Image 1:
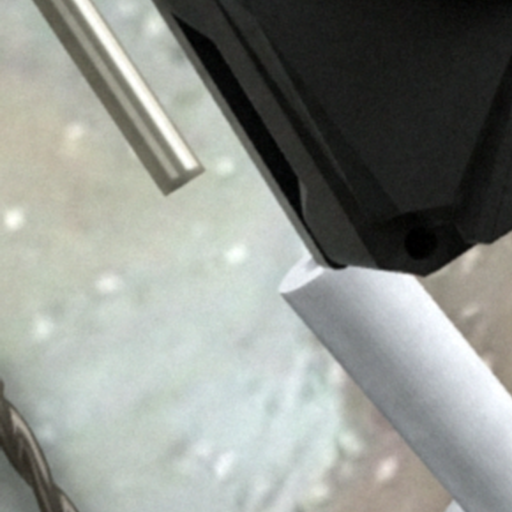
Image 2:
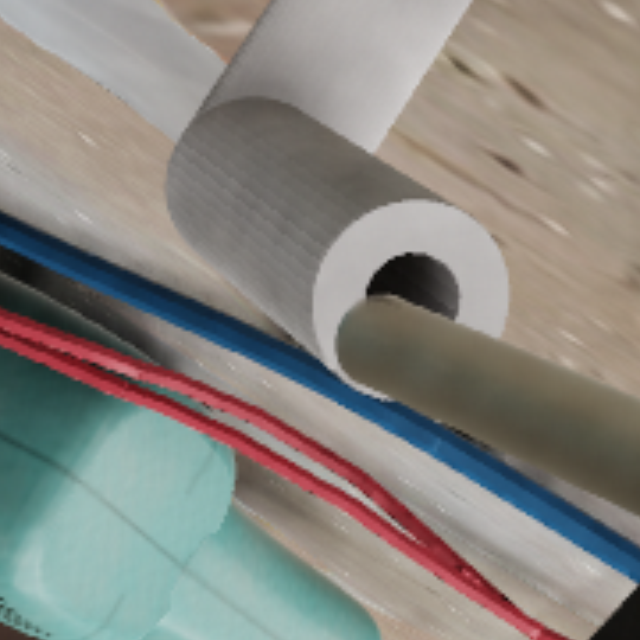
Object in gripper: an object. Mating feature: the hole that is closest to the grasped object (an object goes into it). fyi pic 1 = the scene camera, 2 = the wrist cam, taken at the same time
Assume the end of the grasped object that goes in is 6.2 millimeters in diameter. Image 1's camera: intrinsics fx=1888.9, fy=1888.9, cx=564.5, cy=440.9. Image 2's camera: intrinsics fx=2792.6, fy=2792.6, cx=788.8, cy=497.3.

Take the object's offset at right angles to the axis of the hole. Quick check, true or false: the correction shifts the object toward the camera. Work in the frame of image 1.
False
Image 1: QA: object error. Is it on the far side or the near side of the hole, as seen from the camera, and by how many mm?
Near side, 4.9 mm
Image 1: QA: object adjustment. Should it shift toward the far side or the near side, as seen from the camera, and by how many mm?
Far side, 4.9 mm
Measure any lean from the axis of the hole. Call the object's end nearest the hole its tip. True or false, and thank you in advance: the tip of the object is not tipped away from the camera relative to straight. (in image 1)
True
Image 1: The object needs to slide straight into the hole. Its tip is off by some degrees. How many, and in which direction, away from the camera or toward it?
9 degrees, toward the camera.
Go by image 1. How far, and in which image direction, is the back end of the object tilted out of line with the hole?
6° to the right
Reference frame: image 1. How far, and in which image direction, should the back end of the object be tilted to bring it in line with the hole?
6° to the left
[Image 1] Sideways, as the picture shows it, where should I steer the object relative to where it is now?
Further right
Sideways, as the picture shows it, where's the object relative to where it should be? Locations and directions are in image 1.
Too far left
